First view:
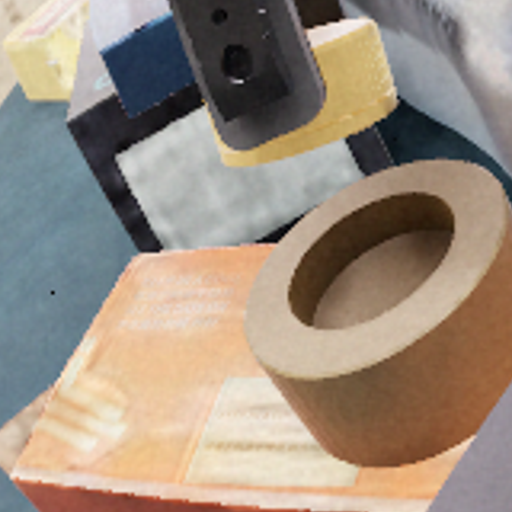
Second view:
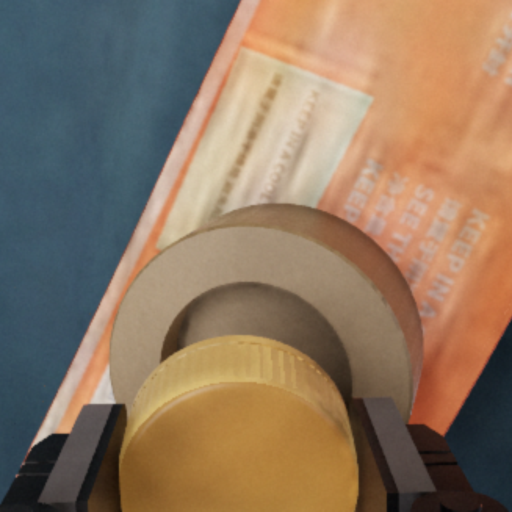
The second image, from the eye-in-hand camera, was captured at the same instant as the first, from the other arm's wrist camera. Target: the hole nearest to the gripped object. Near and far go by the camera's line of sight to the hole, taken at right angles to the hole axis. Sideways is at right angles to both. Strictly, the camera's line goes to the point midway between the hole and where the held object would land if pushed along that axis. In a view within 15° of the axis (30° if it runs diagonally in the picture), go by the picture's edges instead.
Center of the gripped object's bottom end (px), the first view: (310, 131)
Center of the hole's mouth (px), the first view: (369, 257)
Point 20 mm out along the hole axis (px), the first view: (325, 177)
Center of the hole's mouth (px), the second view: (253, 378)
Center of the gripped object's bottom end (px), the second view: (239, 436)
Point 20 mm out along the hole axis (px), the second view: (225, 415)
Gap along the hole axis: 27.9 mm
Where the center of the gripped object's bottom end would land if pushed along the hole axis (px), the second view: (276, 381)
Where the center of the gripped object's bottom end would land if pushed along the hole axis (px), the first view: (370, 243)
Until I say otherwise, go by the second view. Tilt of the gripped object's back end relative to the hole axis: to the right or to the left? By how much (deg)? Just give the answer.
Right, 16 deg
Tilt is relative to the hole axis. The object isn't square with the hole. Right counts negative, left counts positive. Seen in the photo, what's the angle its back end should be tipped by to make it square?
16°
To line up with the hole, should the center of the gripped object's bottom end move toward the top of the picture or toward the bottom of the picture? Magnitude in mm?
Up, 0.2 mm
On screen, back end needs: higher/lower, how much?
Higher, 6°
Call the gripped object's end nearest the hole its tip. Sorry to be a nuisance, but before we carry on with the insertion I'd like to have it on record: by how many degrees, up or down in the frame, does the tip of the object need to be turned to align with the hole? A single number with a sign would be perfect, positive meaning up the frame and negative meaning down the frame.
-6°
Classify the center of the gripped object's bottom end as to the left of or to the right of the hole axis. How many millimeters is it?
Right, 5.0 mm
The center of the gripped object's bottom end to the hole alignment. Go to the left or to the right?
Left
